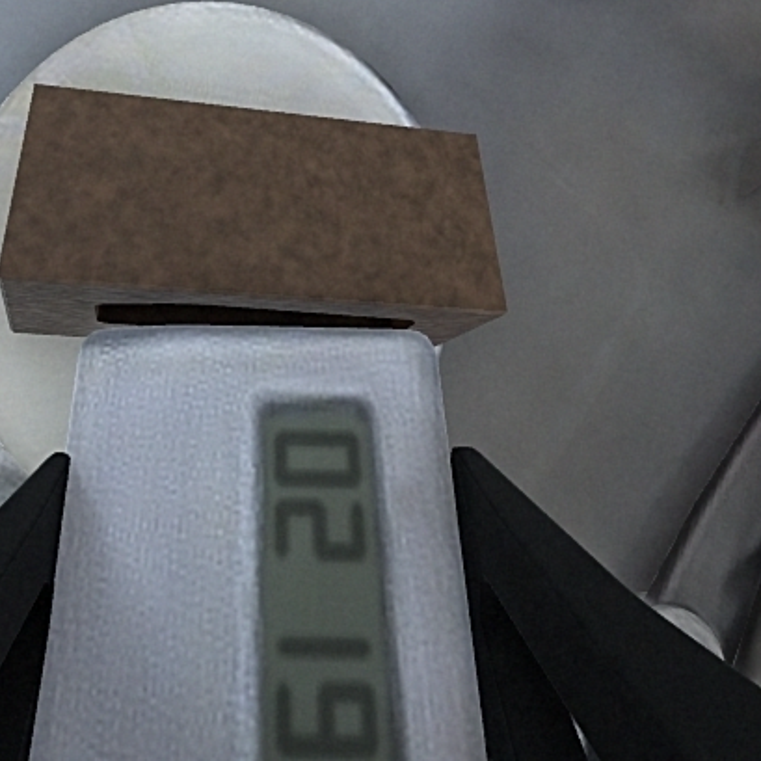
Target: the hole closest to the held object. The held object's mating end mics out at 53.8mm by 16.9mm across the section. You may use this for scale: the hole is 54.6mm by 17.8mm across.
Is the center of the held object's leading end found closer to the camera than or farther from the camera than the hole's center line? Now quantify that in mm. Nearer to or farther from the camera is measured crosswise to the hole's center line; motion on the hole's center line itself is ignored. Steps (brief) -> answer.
Leading end at x=258, y=335, hole at x=256, y=321
Gap along the axis ≈ 4.5 mm
Pushed straight in, it lands at x=258, y=305
Its miss has a component of 16.2 px closer to the camera
Scale that way ≈ 1.49 px/mm
Offset = 16.2 / 1.49 = 10.9 mm
So: 10.9 mm closer

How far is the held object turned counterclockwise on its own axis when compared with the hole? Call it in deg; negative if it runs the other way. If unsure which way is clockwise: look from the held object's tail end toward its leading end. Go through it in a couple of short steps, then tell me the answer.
Across its leading end, its midline runs from x=91, y=332 to x=426, y=337
Matched to the hole, that would run from x=88, y=323 to x=416, y=345
So it's rolled about 12° counterclockwise
So: 12

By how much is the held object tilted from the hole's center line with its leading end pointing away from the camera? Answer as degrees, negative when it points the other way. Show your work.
If it were straight, the held object would be seen about 78° from end-on
It's seen about 78° from end-on
Its tail end leans 78 - 78 = 0°
So: 0
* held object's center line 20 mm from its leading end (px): x=258, y=486
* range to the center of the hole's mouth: 13.3 cm
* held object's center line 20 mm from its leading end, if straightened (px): x=257, y=486
